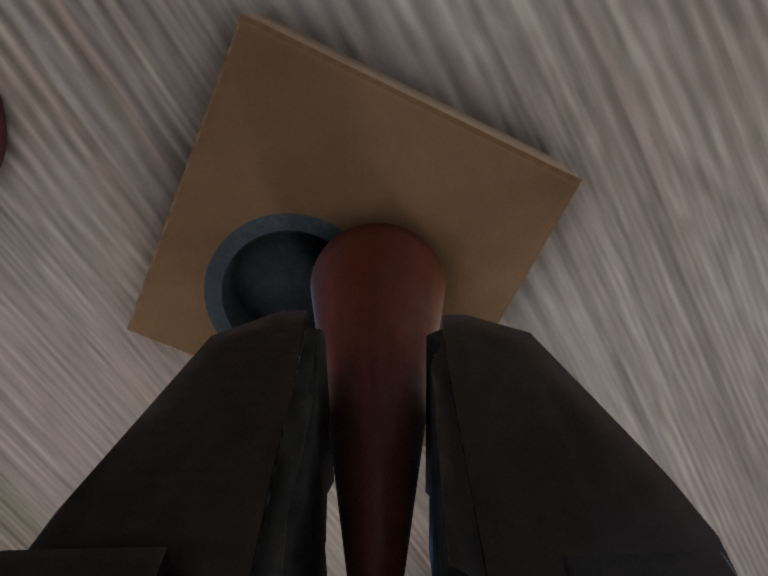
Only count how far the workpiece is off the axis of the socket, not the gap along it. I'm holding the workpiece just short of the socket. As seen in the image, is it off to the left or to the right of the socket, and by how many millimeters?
To the right, 15 mm
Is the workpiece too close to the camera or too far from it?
Too close
